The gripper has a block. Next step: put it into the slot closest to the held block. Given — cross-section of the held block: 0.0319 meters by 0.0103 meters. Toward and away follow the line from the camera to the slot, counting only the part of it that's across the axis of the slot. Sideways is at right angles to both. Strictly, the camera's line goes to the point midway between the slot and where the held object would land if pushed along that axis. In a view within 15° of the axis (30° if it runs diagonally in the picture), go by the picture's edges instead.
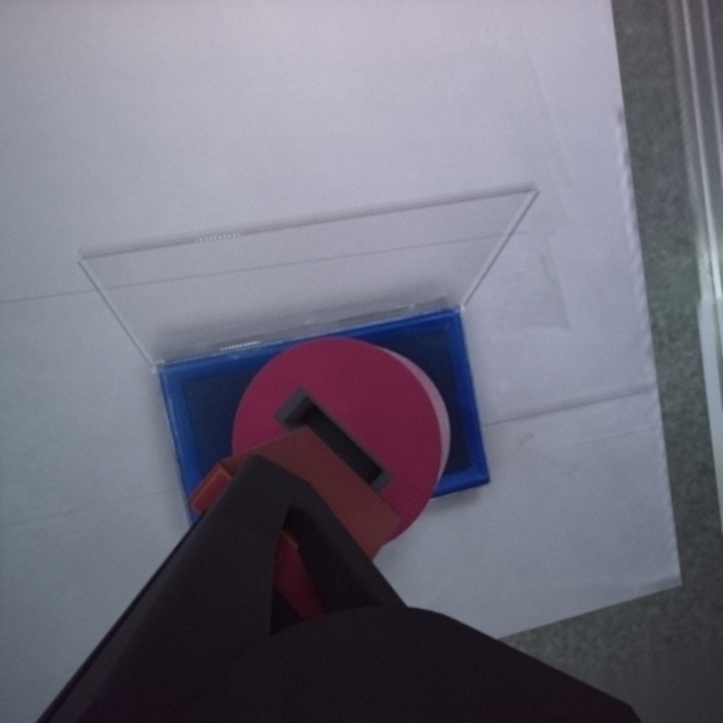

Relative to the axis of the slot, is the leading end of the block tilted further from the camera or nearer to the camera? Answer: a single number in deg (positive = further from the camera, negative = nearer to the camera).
-5

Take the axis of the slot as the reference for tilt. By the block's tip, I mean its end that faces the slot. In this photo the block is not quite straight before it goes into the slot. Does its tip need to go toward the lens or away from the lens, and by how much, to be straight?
Away from the lens, 5°

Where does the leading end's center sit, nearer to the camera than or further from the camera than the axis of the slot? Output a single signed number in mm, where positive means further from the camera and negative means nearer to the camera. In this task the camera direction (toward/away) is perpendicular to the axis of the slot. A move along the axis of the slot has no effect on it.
-6.0

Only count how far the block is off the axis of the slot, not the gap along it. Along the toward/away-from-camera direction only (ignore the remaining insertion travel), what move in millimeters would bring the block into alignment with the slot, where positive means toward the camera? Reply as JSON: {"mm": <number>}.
{"mm": -6.0}

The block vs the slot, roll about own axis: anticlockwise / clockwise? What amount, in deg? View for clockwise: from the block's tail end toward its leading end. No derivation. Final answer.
0 degrees
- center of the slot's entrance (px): (332, 445)
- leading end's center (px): (341, 484)
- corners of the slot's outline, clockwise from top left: (306, 395), (383, 470), (358, 497), (282, 421)
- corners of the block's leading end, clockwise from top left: (308, 424), (402, 515), (375, 544), (284, 454)
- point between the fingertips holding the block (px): (262, 490)
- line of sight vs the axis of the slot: 17 degrees
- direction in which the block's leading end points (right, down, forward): [0.28, -0.04, 0.96]
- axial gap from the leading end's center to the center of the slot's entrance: 27.8 mm
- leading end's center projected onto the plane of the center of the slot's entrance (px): (365, 467)
